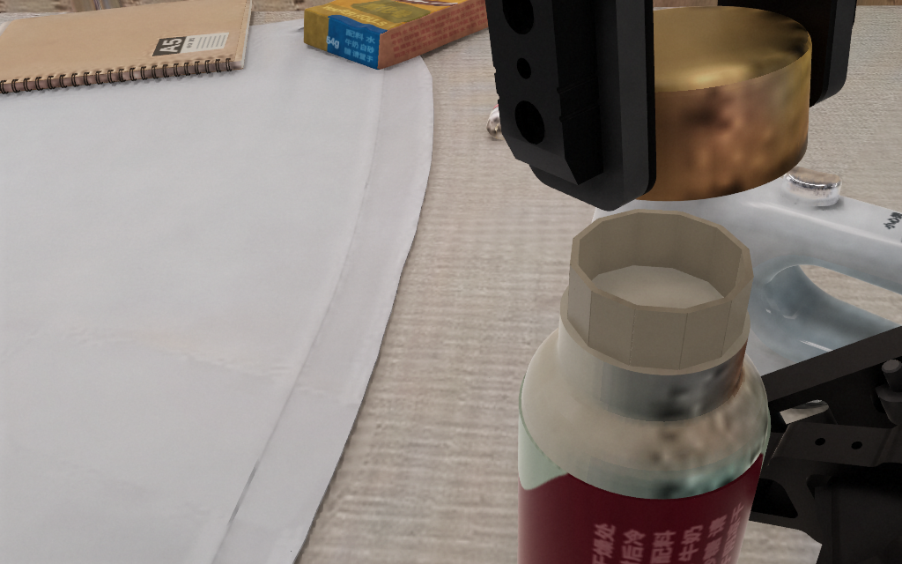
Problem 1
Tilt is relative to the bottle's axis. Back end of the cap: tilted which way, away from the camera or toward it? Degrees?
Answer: Away from the camera, 4°
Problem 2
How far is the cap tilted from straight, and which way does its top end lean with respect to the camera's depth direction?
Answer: 4 degrees, top end away from the camera
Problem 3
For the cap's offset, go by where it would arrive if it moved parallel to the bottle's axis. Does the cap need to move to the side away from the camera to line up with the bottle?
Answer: Yes
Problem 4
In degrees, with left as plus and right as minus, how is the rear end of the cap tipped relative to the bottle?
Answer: +7°
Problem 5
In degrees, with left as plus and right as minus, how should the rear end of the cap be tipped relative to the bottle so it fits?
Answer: -7°
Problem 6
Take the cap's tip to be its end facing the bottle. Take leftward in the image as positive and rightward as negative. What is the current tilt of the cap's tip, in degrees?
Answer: -7°
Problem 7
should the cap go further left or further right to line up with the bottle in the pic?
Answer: further left
